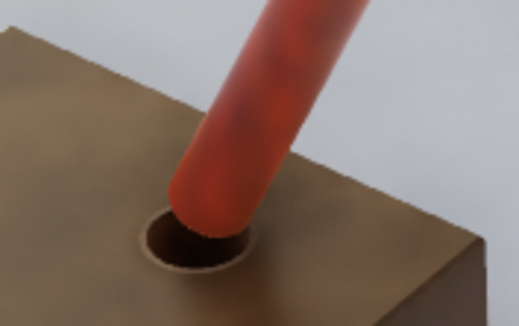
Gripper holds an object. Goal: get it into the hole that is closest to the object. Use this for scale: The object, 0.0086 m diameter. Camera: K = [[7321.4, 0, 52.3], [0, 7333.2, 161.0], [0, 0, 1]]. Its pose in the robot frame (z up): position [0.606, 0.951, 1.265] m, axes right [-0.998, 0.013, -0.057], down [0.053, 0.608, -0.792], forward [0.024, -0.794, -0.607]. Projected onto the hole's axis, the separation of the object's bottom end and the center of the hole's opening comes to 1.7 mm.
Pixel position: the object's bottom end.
(208, 204)
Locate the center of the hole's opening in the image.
(198, 236)
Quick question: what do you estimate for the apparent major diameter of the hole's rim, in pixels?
104 px
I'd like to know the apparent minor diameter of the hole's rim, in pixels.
64 px
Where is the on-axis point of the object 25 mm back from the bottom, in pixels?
(295, 44)
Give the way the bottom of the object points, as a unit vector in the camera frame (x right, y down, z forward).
[-0.31, 0.60, 0.74]
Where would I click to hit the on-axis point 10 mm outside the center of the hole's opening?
(193, 153)
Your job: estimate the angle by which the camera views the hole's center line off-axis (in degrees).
52°
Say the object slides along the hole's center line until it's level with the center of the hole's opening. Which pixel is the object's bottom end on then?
(209, 218)
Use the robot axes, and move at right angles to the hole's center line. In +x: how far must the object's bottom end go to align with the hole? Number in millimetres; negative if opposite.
+1.2
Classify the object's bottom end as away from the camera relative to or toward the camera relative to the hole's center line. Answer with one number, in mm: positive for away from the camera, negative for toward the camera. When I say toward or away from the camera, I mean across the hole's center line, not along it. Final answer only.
+2.7
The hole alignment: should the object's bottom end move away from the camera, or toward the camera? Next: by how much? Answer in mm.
toward, 2.7 mm
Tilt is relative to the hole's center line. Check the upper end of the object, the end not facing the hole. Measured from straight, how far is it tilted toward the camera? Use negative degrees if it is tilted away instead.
14°
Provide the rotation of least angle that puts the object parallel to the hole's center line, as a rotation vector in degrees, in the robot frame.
[13, 21, 0]
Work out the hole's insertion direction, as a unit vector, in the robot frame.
[0.00, 0.00, -1.00]
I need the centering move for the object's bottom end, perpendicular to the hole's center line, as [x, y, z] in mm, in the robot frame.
[1.2, 2.7, 0.0]
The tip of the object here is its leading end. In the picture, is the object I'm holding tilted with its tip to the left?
Yes
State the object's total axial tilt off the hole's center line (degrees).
25°
